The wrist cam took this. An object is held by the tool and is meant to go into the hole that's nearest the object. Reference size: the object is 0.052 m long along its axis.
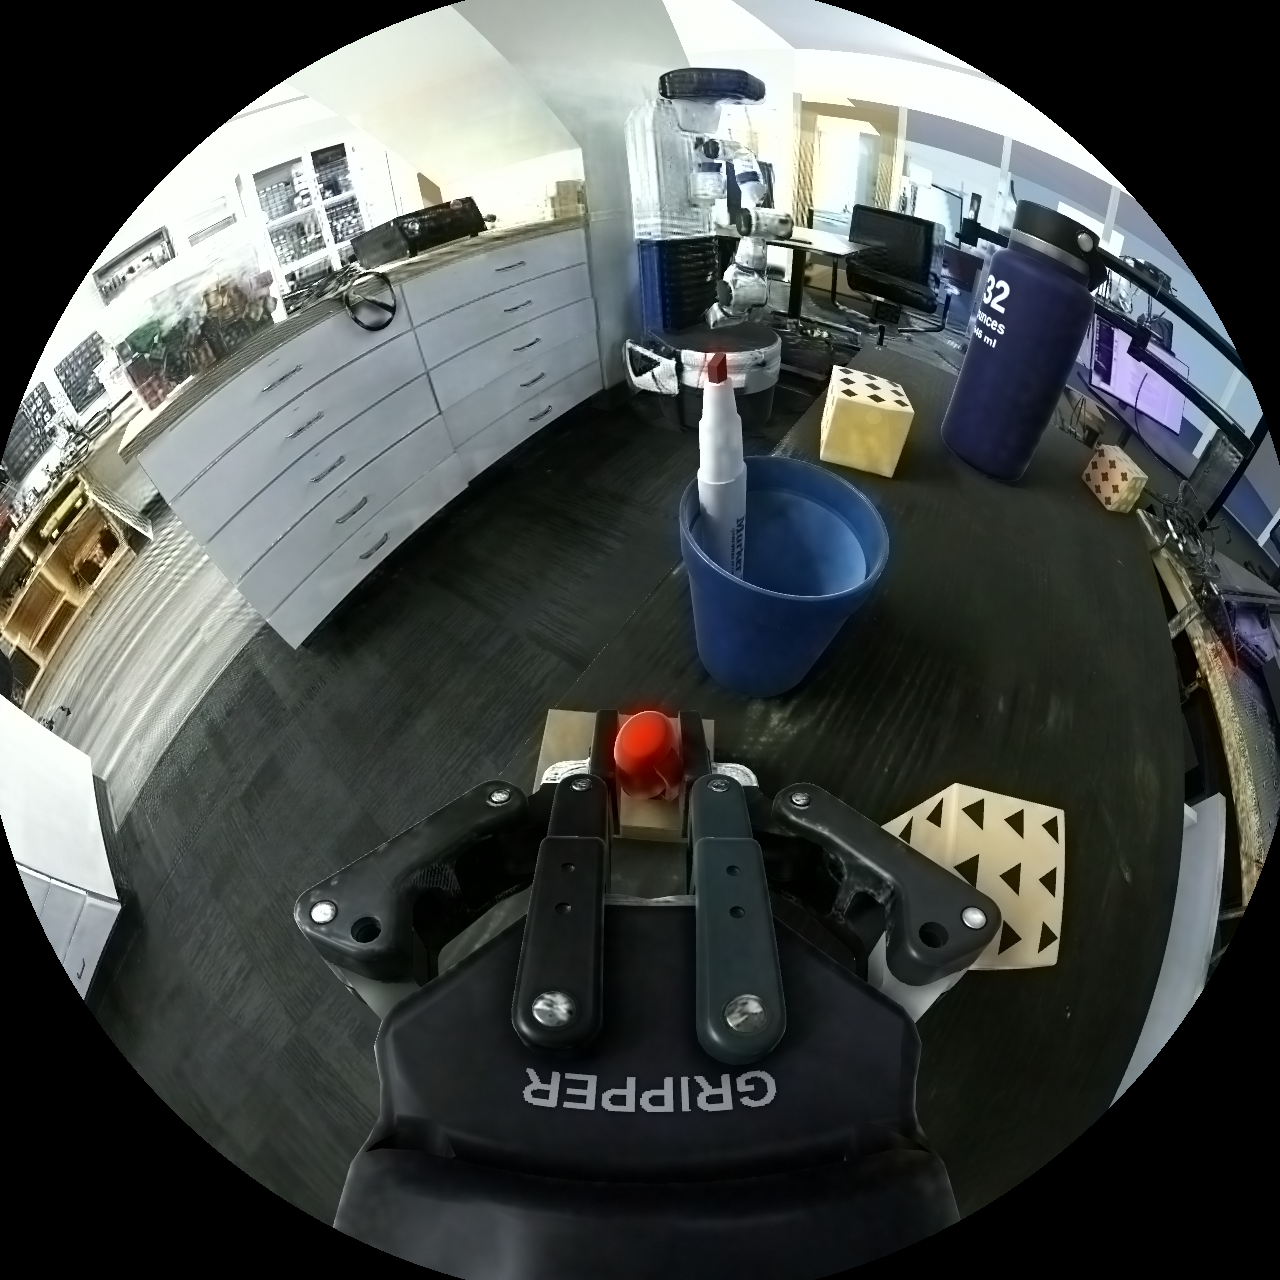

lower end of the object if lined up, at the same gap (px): [652, 770]

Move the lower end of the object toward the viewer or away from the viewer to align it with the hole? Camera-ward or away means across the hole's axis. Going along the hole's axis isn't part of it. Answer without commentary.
away
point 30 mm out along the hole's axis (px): [649, 742]
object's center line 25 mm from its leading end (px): [651, 760]
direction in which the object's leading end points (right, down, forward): [0.05, 0.46, 0.89]

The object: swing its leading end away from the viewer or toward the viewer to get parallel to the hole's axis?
toward

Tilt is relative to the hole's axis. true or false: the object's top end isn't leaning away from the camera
true
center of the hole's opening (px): [652, 772]
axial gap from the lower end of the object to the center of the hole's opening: 2.6 mm
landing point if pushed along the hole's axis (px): [653, 778]
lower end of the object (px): [653, 775]
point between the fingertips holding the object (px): [649, 736]
